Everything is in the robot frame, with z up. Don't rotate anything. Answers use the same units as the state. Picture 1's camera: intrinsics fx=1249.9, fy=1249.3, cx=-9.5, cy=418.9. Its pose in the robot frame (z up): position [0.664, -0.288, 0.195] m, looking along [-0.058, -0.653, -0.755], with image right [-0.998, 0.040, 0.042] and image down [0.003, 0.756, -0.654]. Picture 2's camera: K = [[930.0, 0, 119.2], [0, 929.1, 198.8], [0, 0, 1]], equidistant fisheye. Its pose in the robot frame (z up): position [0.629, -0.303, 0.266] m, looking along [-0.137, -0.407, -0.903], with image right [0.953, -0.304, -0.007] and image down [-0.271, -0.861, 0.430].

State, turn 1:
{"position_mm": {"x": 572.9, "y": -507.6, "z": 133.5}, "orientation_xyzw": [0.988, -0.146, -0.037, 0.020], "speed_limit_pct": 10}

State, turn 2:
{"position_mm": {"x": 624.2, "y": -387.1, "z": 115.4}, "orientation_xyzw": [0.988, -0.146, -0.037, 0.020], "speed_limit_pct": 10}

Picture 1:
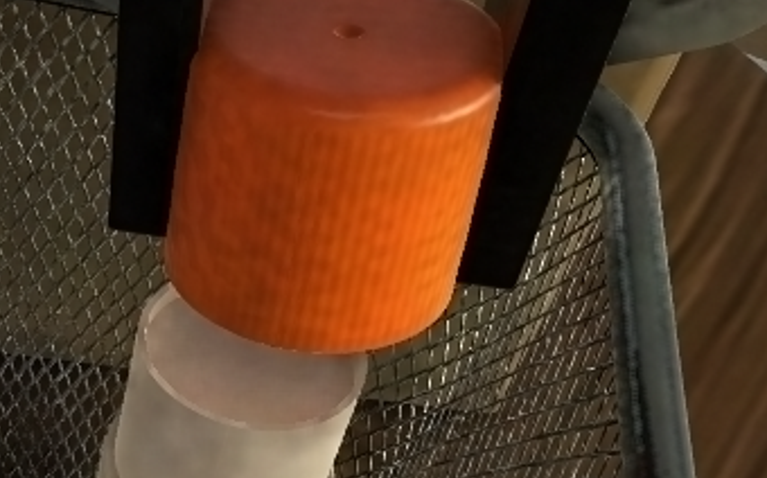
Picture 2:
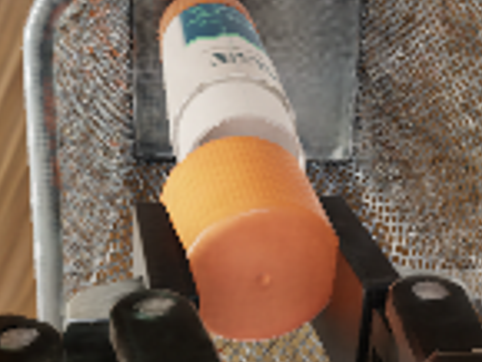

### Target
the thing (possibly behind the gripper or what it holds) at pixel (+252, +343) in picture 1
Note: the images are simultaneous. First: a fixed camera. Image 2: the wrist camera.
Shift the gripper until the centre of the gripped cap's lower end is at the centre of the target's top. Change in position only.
{"x": 3.3, "y": 0.5, "z": -10.6}
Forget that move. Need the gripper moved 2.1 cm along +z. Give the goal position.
{"x": 624.2, "y": -387.1, "z": 136.4}
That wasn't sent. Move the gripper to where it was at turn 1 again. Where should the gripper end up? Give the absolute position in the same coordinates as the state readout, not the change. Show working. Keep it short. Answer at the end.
Now at {"x": 624.2, "y": -387.1, "z": 115.4}
Move by {"x": -51.3, "y": -120.5, "z": 18.1}
x: 624.2 - 51.3 = 572.9
y: -387.1 - 120.5 = -507.6
z: 115.4 + 18.1 = 133.5
Answer: {"x": 572.9, "y": -507.6, "z": 133.5}
